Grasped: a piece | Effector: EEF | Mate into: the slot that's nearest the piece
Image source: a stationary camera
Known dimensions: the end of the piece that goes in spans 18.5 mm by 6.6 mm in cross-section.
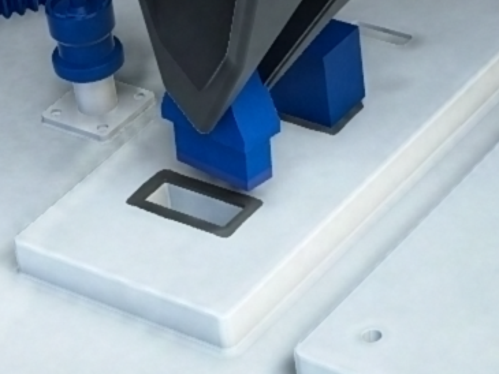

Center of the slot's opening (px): (193, 202)
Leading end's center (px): (224, 168)
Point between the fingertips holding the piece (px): (205, 95)
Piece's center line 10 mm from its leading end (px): (220, 121)
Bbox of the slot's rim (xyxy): [140, 177, 247, 227]
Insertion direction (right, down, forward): [0.14, 0.77, 0.63]
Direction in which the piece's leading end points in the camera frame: [0.09, 0.81, 0.58]
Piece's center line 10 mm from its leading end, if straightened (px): (217, 123)
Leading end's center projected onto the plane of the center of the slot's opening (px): (227, 190)
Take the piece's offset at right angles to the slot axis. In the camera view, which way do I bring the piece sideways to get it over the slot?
To the left
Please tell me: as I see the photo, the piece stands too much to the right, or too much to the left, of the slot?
Too much to the right
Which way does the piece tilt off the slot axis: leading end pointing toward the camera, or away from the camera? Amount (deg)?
Toward, 3°
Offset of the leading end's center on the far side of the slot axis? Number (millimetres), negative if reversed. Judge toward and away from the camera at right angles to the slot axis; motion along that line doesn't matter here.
+1.9
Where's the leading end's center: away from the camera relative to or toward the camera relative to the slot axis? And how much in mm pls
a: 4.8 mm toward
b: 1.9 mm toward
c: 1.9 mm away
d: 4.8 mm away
c
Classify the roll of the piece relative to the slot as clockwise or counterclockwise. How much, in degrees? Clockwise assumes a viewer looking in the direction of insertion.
Clockwise, 7°
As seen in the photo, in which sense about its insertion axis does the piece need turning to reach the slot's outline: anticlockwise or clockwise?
anticlockwise
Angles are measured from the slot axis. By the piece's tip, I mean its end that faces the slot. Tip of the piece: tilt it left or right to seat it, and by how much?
Right by 3°
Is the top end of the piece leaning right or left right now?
Right
